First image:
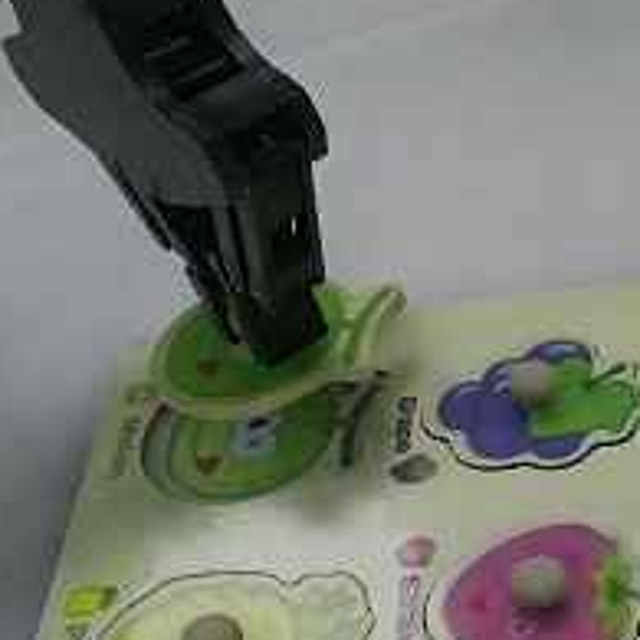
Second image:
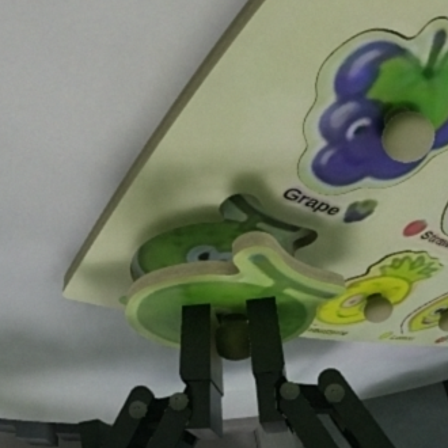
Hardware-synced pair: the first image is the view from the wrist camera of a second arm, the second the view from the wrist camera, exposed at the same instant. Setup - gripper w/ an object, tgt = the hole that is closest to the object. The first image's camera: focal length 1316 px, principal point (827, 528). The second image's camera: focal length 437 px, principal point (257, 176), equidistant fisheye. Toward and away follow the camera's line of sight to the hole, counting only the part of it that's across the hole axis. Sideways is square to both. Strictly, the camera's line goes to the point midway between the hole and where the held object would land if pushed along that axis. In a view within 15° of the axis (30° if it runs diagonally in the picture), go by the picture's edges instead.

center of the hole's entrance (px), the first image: (269, 421)
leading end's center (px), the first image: (286, 343)
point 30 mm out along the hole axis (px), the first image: (227, 334)
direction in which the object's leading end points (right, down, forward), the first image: [0.08, 0.70, 0.71]
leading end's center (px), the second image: (232, 299)
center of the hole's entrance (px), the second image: (223, 261)
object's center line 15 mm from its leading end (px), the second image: (235, 351)
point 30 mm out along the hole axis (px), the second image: (236, 349)
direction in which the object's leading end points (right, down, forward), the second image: [-0.08, -0.73, 0.68]
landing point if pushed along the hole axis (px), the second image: (223, 240)
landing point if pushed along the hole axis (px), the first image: (311, 400)
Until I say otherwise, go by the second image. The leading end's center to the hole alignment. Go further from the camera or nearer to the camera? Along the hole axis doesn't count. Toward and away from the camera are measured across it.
further
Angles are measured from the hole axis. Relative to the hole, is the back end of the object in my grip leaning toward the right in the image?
No
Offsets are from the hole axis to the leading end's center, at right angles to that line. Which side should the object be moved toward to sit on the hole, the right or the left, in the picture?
left
